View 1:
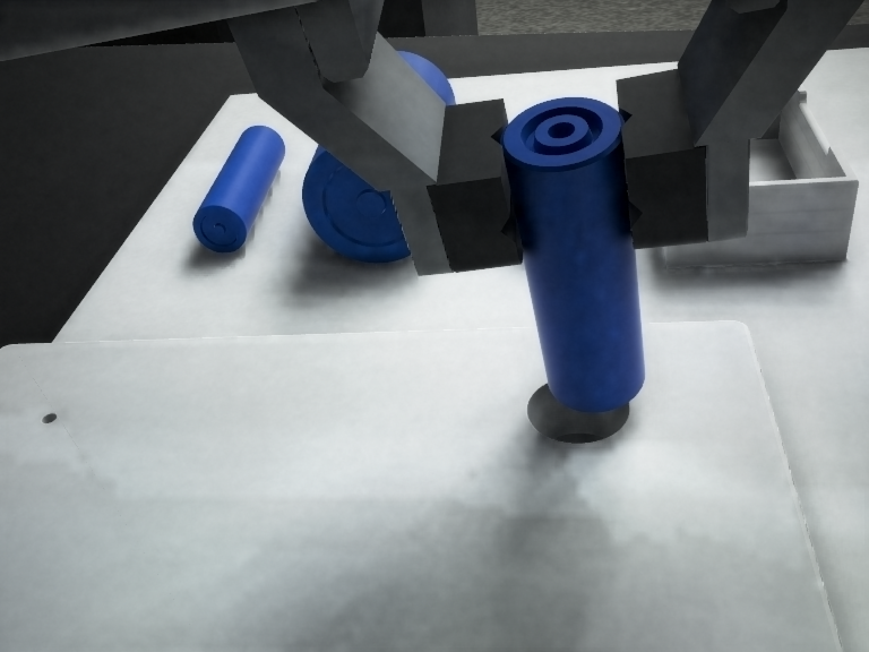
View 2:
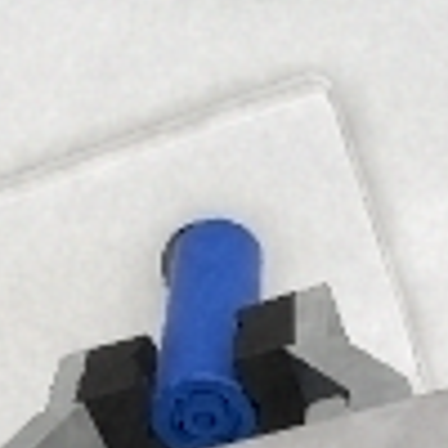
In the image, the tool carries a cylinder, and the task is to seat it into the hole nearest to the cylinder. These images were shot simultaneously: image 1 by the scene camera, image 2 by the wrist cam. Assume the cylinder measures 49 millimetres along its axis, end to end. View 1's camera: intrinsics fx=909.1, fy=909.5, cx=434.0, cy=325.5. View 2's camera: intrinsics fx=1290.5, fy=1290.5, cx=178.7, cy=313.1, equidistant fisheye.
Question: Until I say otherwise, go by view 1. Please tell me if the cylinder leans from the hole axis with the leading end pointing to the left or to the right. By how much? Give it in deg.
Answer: 5 degrees right
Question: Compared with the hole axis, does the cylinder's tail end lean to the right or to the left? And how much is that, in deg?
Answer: 5 degrees left
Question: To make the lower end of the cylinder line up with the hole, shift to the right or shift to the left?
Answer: Left
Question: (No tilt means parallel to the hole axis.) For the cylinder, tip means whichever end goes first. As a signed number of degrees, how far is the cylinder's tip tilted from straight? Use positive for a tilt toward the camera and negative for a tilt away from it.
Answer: -10°
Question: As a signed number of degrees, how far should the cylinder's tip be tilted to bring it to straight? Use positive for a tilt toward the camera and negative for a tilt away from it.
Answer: +10°
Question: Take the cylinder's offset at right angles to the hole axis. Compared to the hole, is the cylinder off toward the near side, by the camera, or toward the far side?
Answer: Toward the far side, 2.4 mm.
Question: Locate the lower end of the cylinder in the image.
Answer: (596, 376)
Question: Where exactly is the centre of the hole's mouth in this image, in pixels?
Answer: (577, 407)
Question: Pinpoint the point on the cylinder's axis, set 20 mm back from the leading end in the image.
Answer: (584, 291)
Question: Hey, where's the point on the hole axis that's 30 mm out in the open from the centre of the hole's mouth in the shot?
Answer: (572, 256)
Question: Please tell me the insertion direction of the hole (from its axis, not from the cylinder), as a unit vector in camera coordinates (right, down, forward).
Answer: [0.12, 0.81, 0.58]
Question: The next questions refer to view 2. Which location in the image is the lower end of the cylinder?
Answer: (218, 256)
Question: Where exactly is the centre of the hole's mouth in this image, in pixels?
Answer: (206, 265)
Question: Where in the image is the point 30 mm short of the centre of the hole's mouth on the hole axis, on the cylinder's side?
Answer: (201, 323)
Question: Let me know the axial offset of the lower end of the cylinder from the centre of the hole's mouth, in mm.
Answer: 4.9
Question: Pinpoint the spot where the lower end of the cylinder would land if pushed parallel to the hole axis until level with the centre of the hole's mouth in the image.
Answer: (218, 248)
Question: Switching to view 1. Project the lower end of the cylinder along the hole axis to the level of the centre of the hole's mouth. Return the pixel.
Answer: (596, 398)
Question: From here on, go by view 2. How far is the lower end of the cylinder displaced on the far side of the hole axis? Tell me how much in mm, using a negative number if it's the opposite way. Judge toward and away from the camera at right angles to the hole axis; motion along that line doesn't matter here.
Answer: -3.4
